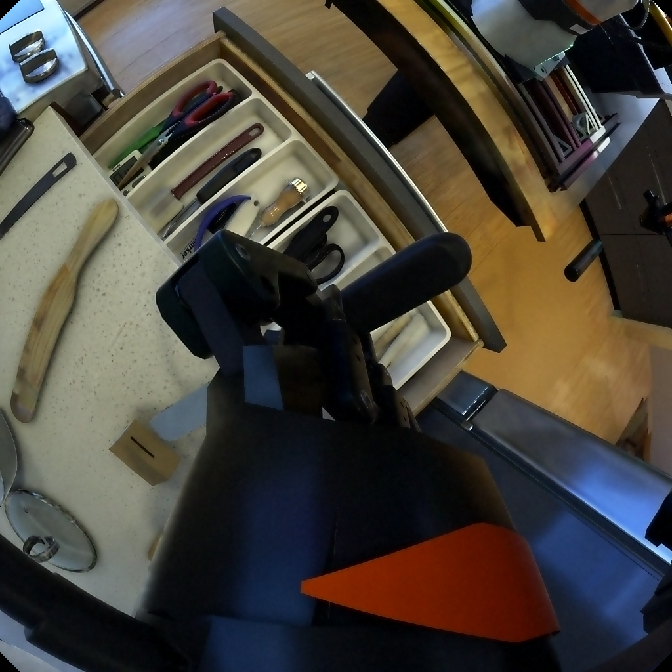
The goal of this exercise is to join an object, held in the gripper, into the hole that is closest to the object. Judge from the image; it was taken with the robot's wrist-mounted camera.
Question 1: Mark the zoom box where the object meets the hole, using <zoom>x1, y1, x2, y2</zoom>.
<zoom>120, 360, 250, 490</zoom>
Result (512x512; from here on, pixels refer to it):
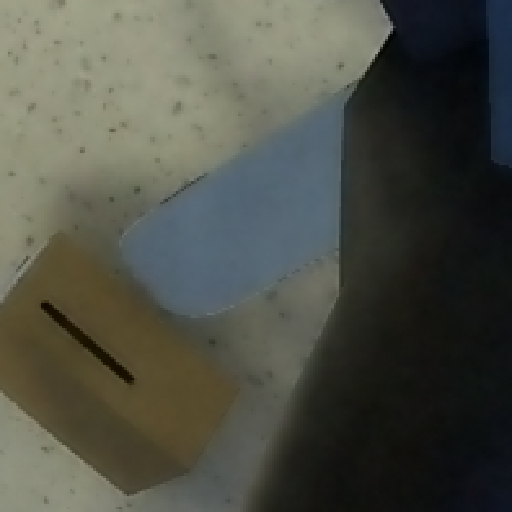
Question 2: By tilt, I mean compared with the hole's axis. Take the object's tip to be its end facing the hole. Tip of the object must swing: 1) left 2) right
2
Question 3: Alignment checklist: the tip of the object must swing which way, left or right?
right
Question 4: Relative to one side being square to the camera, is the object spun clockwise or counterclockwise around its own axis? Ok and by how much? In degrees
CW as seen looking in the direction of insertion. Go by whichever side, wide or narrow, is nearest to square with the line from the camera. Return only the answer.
counterclockwise, 14°
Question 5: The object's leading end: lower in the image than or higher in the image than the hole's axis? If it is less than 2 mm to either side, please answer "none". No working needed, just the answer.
higher
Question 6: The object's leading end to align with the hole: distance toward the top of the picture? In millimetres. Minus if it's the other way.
-10
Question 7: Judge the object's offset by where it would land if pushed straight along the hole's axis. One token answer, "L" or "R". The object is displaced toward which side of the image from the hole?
R
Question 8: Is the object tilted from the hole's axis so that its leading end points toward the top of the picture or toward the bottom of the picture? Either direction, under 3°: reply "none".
down
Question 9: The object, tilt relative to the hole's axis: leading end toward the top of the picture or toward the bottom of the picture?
down
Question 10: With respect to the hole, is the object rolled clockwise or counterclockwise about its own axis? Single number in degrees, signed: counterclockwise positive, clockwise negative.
-4
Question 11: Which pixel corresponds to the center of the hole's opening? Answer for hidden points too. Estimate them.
[88, 343]
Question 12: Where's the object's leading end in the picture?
[143, 289]
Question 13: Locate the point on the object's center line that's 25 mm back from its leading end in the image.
[194, 256]
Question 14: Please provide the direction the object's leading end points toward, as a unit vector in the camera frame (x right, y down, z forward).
[-0.81, 0.48, 0.34]
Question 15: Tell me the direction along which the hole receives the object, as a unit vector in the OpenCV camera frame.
[-0.75, 0.48, 0.45]
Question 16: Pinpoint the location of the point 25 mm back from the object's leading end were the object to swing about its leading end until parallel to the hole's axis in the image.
[182, 259]
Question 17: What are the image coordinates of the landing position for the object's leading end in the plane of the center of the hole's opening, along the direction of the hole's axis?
[113, 312]
